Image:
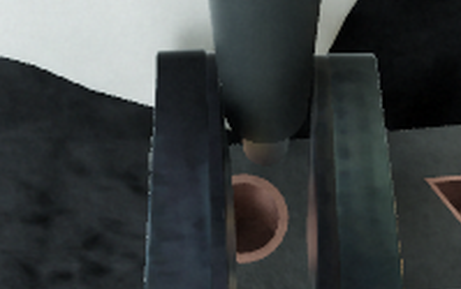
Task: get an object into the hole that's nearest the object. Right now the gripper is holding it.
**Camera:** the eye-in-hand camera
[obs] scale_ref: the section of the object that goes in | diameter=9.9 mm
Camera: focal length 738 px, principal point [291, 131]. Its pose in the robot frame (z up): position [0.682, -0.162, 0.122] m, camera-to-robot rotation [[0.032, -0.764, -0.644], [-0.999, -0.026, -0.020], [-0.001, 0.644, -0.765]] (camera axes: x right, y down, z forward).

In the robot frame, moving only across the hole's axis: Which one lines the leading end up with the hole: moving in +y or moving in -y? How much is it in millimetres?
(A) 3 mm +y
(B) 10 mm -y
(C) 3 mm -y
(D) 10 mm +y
A
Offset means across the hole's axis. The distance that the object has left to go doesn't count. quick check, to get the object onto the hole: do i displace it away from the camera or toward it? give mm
toward the camera, 5 mm
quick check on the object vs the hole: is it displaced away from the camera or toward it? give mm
away from the camera, 5 mm
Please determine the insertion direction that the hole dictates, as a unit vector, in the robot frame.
[-0.88, 0.00, -0.48]
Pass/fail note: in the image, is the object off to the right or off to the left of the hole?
Off to the right
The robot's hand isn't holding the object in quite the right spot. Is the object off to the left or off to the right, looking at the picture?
It's off to the right.
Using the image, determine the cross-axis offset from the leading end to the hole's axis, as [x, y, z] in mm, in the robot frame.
[-2.5, 3.5, 4.5]
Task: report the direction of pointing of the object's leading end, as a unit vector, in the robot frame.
[-0.89, 0.00, -0.46]
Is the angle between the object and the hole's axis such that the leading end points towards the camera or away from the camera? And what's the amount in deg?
1° towards
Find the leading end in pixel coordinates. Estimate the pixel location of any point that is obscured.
[265, 144]
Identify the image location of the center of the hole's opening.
[242, 217]
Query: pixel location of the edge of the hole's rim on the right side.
[279, 214]
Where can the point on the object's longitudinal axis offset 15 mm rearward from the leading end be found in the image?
[265, 97]
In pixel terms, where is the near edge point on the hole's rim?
[245, 253]
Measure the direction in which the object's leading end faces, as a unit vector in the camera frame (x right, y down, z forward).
[-0.03, 0.38, 0.92]
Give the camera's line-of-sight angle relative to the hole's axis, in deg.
15
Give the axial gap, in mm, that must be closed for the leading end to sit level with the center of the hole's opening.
Unclear from nearly end-on: about 11 to 23 mm. A look from the side would help.
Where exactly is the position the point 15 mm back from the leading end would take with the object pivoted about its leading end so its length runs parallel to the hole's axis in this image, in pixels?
[264, 99]
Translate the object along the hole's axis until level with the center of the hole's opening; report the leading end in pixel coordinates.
[266, 186]
